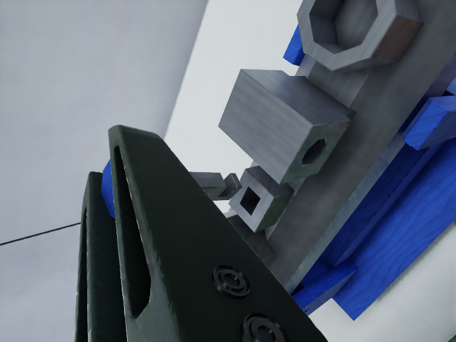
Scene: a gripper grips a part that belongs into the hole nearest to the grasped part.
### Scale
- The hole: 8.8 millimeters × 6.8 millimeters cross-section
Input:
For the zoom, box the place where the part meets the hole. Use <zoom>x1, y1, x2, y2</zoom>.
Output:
<zoom>180, 120, 290, 230</zoom>
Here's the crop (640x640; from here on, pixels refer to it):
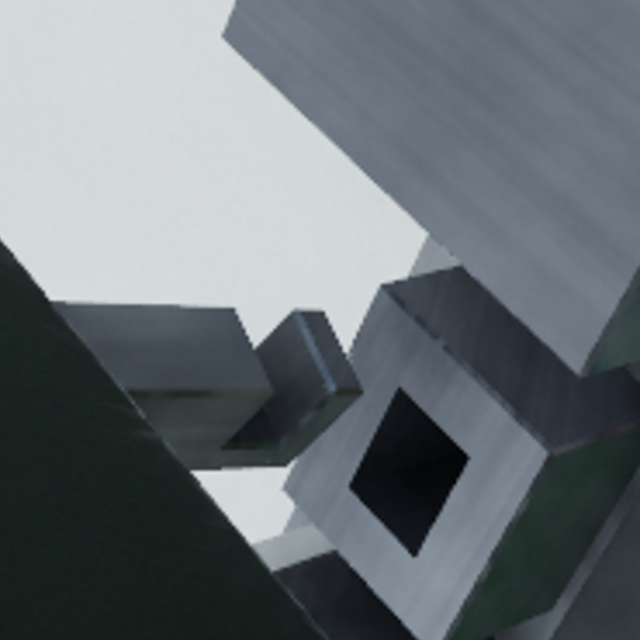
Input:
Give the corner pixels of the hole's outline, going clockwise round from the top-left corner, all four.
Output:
(398, 384), (471, 457), (415, 559), (347, 487)
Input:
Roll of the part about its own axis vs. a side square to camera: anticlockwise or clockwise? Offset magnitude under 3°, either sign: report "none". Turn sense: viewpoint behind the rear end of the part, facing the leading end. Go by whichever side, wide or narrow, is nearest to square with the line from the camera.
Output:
Anticlockwise
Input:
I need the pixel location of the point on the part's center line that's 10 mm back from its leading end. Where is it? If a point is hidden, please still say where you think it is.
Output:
(173, 389)
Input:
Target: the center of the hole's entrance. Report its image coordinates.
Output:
(407, 472)
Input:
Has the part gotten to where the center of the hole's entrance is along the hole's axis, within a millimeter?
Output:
No
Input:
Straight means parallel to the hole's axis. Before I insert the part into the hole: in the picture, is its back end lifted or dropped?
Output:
Lifted
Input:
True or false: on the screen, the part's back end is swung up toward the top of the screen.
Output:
True
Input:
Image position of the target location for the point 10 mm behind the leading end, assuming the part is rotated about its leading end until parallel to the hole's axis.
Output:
(177, 424)
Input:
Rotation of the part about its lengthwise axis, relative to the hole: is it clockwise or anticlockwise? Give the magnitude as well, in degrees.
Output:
Clockwise, 15°
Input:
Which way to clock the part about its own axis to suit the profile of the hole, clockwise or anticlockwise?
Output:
Anticlockwise
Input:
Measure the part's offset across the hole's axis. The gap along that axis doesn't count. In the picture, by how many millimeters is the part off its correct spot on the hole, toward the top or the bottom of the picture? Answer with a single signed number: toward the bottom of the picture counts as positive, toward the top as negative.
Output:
-6.5 mm
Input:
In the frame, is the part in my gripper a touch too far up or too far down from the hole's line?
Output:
up
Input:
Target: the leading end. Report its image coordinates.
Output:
(306, 388)
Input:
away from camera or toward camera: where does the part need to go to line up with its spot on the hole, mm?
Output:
away from camera, 3.6 mm
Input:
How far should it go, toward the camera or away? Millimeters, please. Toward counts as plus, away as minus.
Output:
-3.6 mm
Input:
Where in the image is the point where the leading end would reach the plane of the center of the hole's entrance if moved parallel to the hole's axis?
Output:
(415, 358)
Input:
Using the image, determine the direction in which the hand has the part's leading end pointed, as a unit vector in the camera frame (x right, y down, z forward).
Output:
[0.73, 0.03, 0.68]
